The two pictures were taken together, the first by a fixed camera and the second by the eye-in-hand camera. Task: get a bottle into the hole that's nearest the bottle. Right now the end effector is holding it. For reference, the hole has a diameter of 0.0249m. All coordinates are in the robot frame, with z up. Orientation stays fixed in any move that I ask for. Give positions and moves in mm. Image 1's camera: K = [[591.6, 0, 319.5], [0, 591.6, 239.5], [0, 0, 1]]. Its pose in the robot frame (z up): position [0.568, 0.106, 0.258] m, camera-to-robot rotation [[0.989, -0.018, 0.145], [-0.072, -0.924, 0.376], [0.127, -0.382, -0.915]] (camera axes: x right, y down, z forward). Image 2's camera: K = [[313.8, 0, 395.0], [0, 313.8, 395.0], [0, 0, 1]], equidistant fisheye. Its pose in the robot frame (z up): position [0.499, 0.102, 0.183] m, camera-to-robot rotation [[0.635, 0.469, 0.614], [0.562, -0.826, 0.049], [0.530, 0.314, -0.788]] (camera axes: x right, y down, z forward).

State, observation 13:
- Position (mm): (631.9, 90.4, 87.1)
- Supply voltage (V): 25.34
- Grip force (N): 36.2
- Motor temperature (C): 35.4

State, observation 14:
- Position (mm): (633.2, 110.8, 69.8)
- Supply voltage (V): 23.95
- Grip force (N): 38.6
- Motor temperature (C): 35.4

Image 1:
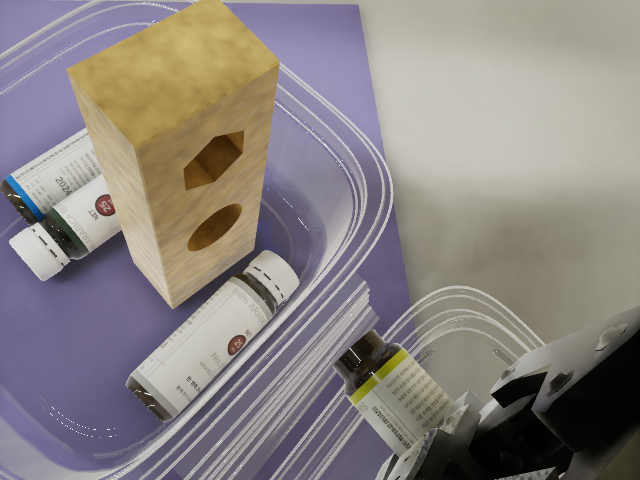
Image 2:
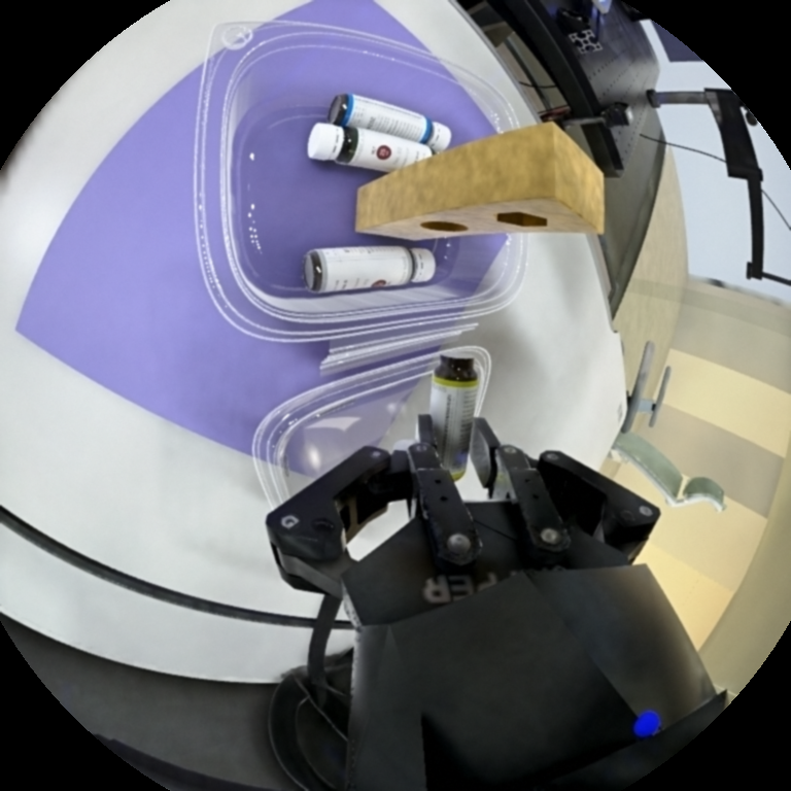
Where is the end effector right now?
(633.2, 110.8, 69.8)
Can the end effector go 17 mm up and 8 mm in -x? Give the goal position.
(625.2, 110.8, 86.8)
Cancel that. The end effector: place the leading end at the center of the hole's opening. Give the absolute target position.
(588.8, 159.5, 58.2)
